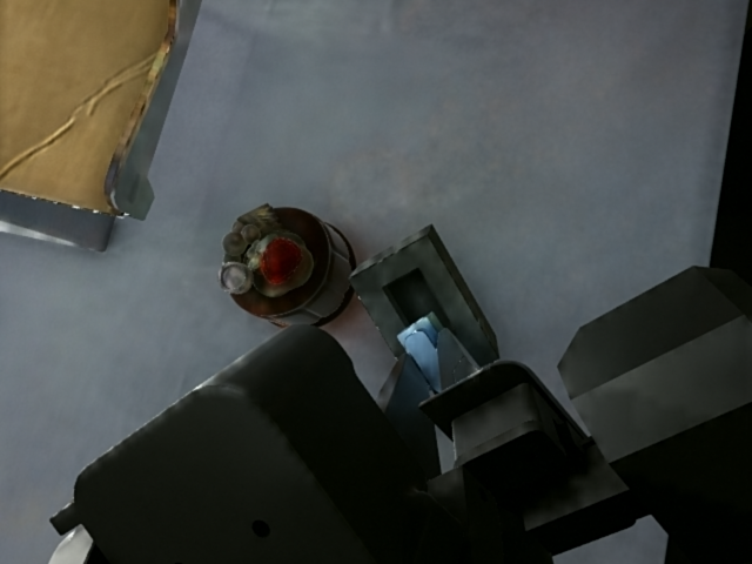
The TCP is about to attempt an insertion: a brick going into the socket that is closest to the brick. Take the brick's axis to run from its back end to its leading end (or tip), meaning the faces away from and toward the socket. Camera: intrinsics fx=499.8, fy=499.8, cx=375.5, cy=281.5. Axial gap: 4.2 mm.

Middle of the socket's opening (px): (419, 310)
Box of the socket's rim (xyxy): [381, 267, 458, 352]
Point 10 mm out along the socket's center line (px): (417, 318)
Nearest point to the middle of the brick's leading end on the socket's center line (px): (418, 314)
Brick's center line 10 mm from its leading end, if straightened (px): (437, 361)
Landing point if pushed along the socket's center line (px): (438, 348)
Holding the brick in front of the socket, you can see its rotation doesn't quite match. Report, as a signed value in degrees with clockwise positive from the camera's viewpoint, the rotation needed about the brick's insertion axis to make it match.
+6 degrees
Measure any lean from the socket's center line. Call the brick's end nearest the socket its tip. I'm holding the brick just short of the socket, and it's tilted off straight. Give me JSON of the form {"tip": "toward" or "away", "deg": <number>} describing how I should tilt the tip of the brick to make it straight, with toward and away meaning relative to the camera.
{"tip": "toward", "deg": 4}
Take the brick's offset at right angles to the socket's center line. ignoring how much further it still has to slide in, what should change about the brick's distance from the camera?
make it closer
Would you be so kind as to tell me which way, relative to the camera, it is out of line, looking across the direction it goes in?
Away from the camera
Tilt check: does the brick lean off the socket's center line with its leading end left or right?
Right
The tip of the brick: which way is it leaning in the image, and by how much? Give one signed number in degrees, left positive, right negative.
-12°
